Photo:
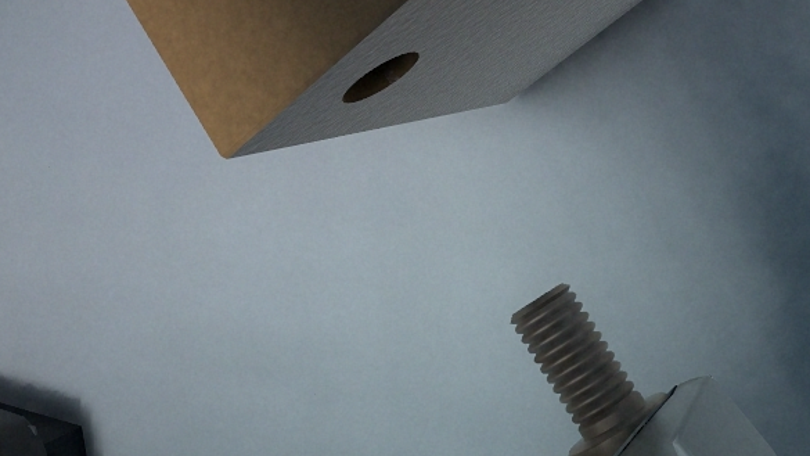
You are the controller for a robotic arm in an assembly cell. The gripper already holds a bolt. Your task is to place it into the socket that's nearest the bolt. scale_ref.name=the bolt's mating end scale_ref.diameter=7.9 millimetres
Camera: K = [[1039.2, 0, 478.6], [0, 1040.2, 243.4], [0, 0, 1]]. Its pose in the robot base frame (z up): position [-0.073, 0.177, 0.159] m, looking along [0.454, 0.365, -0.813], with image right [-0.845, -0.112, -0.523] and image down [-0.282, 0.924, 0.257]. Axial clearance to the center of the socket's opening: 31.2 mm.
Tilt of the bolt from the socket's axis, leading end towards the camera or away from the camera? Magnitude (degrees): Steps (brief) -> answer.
If it were straight, the bolt would be seen about 90° from end-on
It's seen about 89° from end-on
Its back end leans 90 - 89 = 1° towards the camera, so its leading end points away from the camera
Answer: Away, 1°

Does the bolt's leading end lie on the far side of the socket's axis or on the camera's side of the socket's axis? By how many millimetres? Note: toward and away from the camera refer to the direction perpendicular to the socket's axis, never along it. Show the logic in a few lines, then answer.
Leading end at [536, 299], socket at [381, 78]
Gap along the axis ≈ 31.2 mm
Pushed straight in, it lands at [390, 65]
Its miss has a component of 5.7 px towards the camera
Scale that way ≈ 2.26 px/mm
Offset = 5.7 / 2.26 = 2.5 mm
Answer: Camera's side, 2.5 mm

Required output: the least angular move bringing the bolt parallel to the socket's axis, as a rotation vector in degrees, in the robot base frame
[0, 0, -1]

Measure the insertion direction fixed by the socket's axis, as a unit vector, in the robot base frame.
[0.72, -0.70, 0.00]

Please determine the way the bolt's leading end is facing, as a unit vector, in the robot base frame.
[0.73, -0.68, -0.01]

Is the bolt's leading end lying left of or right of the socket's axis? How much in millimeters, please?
Right, 1.7 mm

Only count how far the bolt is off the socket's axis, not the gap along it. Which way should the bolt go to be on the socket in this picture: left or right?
left

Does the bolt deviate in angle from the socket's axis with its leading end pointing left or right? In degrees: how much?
Left, 1°

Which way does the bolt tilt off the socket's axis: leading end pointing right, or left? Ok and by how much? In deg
Left, 1°

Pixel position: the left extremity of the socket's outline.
[342, 102]

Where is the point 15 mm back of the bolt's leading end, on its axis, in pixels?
[610, 414]

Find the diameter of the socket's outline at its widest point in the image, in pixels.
90 px

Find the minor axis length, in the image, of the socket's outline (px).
23 px

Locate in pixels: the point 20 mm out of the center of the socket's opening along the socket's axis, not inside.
[472, 224]

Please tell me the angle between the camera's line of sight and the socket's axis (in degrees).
75°

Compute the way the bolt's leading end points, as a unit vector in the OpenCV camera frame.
[-0.54, -0.84, 0.09]
